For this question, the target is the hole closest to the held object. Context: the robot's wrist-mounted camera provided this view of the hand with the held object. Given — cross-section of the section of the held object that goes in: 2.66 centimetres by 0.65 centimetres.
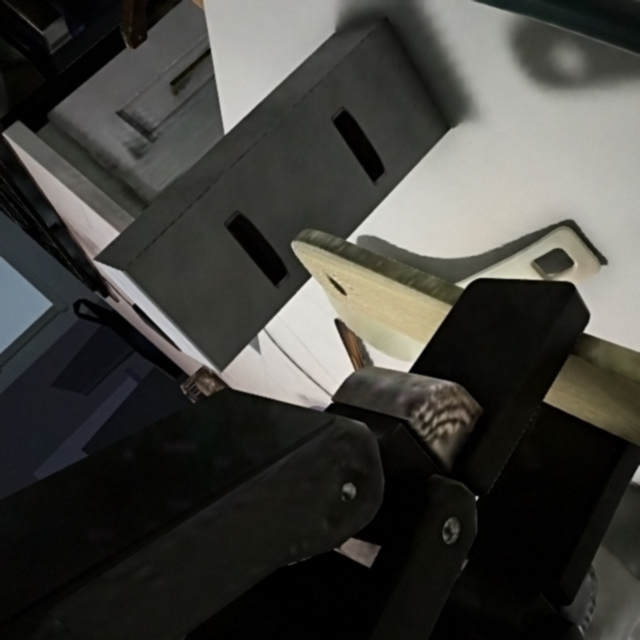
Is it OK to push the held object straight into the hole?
Not yet. Tilt the held object's tail end 5° toward the top of the picture and 4° away from the viewer, pivoting on its leading end. Shift the held object 2.7 mm toward the viewer. Then push it straight in.
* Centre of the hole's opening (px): (259, 249)
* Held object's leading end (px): (310, 259)
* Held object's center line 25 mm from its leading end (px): (350, 275)
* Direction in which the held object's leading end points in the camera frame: [-0.44, -0.25, 0.86]
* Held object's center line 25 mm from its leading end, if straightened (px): (357, 269)
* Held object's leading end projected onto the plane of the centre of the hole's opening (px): (266, 251)
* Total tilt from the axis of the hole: 6°
